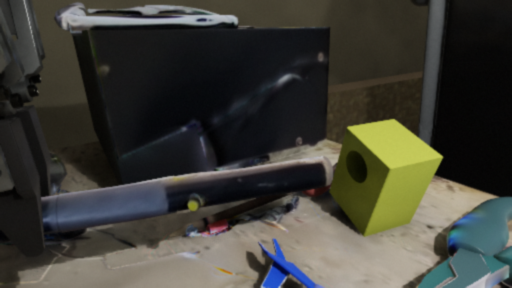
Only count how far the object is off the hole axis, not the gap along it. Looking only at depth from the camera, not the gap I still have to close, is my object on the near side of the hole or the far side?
It's on the far side.
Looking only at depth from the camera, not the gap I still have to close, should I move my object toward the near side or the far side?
Toward the near side.
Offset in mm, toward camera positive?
-3 mm
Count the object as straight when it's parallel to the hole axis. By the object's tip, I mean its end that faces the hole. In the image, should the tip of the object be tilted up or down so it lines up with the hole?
up
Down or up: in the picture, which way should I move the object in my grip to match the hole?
down
